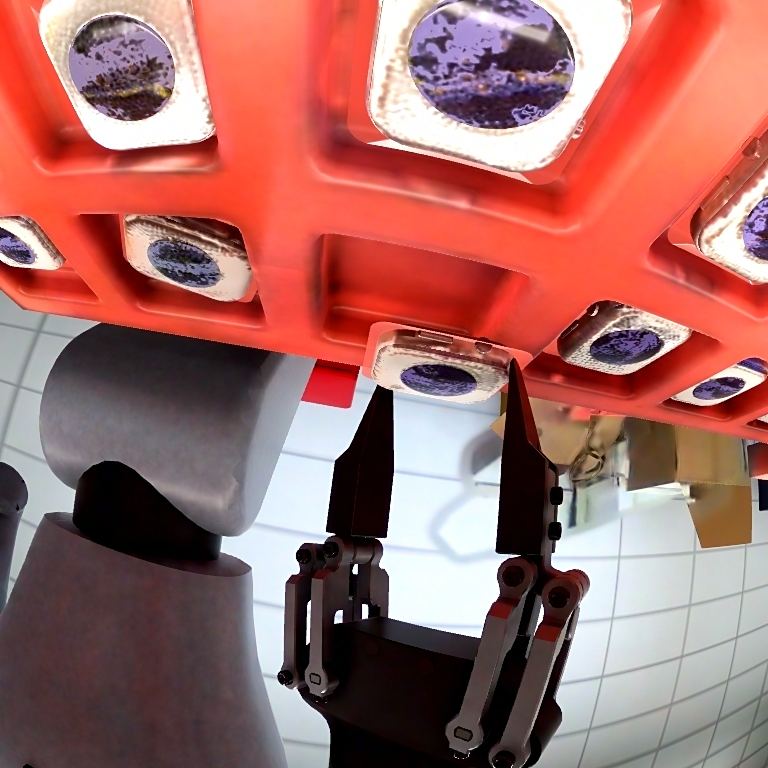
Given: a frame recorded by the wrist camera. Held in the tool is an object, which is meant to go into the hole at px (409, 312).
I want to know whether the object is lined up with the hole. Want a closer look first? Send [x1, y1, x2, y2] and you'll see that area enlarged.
[220, 170, 650, 600]
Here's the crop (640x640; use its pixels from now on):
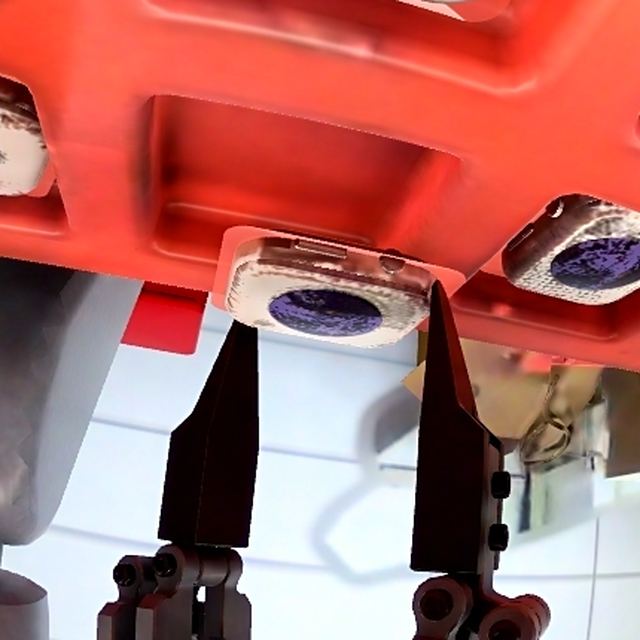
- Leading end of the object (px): x=329, y=276
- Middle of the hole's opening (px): x=282, y=212
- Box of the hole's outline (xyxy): [131, 91, 481, 292]
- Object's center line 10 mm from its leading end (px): x=325, y=315
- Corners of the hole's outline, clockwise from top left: x=131, y=91, x=481, y=162, x=376, y=292, x=144, y=251
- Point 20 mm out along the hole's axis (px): x=270, y=305
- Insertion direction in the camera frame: [0.14, -0.93, 0.35]
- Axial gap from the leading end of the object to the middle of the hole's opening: 1.3 mm
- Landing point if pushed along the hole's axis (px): x=329, y=271
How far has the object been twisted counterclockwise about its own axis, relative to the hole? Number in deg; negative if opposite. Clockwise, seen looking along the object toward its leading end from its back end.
-1
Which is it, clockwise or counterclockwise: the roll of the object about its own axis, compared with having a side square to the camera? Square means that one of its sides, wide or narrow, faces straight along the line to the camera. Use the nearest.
Clockwise
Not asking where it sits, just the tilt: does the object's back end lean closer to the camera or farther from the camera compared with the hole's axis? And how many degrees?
Closer, 2°
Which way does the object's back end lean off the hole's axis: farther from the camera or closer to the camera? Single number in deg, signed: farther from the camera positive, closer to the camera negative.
-2
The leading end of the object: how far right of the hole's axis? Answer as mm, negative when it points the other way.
11.4
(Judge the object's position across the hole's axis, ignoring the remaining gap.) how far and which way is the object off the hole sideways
11.4 mm right
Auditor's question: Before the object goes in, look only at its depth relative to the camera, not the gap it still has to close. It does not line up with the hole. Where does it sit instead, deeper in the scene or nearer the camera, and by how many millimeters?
Deeper in the scene, 24.5 mm
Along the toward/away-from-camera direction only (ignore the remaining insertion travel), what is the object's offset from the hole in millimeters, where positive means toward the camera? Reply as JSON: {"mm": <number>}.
{"mm": -24.5}
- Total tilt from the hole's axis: 2°
